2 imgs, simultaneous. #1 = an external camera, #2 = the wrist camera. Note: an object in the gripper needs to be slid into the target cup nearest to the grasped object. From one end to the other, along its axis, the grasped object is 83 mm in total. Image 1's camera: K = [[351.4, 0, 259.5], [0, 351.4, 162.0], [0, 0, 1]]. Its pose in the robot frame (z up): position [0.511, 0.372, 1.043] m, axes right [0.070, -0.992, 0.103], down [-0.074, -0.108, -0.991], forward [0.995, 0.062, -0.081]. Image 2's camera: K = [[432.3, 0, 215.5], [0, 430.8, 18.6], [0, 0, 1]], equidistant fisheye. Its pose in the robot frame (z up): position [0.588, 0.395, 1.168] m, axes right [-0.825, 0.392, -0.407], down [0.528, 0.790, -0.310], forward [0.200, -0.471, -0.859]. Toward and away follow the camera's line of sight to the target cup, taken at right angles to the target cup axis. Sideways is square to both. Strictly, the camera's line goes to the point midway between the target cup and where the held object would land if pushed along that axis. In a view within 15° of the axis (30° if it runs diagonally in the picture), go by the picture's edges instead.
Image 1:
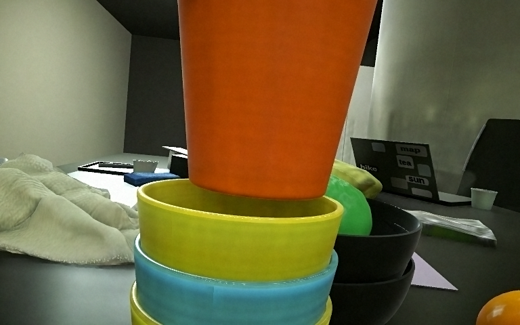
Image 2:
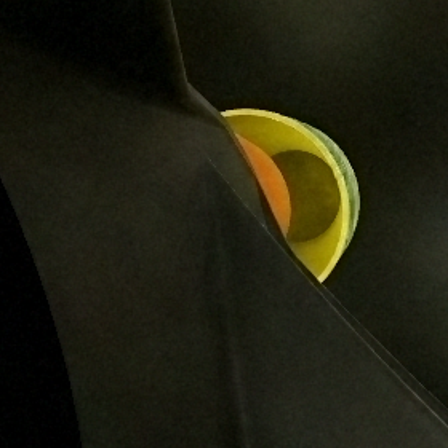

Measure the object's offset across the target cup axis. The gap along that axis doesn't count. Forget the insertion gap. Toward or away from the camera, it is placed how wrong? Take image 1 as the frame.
Too far away from the camera
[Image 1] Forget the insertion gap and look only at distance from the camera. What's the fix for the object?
Move it toward the camera.
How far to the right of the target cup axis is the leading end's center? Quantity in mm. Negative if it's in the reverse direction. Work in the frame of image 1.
5.8
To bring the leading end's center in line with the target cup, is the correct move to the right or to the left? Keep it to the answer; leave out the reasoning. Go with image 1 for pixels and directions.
left
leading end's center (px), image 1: [257, 187]
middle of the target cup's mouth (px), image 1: [242, 194]
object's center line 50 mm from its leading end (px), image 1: [269, 63]
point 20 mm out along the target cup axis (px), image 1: [247, 143]
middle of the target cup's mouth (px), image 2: [240, 213]
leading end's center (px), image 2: [218, 207]
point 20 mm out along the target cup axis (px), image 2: [218, 219]
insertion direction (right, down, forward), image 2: [0.41, 0.31, 0.86]
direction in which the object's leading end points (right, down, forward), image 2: [0.41, 0.30, 0.86]
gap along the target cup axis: 2.2 mm
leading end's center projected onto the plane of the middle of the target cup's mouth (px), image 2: [220, 207]
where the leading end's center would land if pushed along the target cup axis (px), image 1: [256, 193]
